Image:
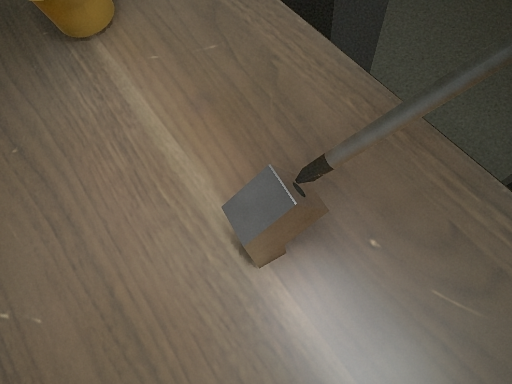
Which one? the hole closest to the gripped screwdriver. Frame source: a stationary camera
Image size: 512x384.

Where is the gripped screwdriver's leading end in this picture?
(296, 181)
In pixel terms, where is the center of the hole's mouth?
(299, 189)
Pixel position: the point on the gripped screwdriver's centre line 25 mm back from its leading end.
(361, 141)
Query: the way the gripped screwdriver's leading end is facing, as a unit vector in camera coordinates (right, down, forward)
[-0.68, 0.45, 0.57]
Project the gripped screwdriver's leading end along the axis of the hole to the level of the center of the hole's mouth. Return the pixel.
(290, 186)
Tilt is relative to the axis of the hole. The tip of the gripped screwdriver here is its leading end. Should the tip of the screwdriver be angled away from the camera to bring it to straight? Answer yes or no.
no
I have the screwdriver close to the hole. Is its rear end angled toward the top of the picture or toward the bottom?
Bottom
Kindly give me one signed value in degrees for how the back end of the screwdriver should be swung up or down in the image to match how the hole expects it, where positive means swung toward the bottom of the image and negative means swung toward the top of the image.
-7°
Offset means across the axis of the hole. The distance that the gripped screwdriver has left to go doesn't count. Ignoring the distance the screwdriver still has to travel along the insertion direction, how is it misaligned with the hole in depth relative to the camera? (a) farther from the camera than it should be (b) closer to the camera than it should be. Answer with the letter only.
b
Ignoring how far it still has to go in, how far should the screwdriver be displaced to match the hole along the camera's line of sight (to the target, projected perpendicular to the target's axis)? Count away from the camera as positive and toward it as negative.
+5.9 mm
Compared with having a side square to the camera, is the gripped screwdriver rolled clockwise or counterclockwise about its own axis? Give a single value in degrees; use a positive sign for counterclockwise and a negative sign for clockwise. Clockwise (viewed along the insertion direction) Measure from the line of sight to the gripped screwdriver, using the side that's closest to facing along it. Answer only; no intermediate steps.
-21
